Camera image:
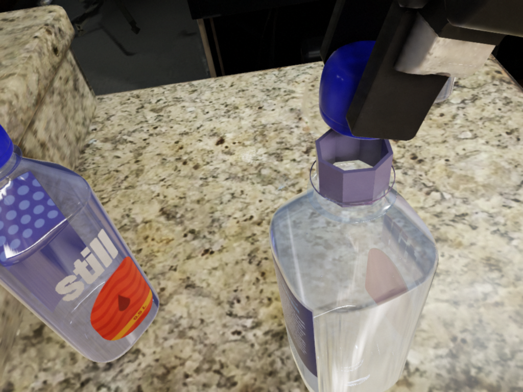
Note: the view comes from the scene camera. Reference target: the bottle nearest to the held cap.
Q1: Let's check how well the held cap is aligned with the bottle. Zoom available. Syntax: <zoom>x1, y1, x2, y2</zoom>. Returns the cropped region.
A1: <zoom>290, 60, 480, 250</zoom>
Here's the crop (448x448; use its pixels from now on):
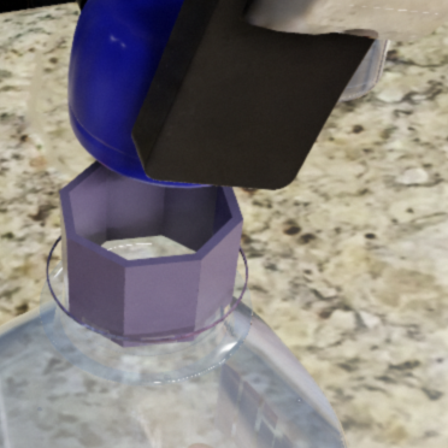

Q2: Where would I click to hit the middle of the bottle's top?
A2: (148, 204)

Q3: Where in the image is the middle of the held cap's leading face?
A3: (172, 123)

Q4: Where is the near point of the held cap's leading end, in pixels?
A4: (169, 192)

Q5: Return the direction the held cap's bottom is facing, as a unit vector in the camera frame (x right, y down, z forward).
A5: [0.04, 0.65, 0.75]

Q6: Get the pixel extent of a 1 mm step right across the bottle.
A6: 7.1

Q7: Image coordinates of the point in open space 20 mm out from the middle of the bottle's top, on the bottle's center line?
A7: (153, 87)

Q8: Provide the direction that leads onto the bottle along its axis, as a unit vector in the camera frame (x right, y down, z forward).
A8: [0.13, 0.67, 0.73]

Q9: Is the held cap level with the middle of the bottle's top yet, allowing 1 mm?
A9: no

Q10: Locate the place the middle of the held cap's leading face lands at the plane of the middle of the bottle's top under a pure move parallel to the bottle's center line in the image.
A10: (171, 147)

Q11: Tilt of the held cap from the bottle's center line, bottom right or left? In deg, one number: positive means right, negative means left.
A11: -5

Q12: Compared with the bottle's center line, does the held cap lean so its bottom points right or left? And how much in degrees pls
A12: 5° left

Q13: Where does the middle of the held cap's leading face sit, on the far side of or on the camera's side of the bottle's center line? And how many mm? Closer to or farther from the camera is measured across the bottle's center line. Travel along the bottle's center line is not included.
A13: 13.2 mm to the far side
